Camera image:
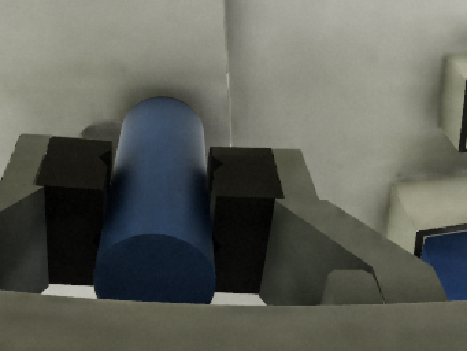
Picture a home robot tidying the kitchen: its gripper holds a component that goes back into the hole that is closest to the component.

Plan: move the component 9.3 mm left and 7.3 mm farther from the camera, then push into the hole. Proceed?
No. Swing the component's tail end 4 degrees farther from the camera, pivoting on its leading end. Then make that move, and push it straight in.
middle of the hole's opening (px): [113, 157]
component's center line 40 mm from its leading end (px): [156, 250]
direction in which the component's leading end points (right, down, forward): [-0.03, -0.30, 0.95]
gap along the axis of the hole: 1.5 mm
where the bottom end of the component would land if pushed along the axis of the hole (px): [162, 129]
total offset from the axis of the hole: 11.8 mm
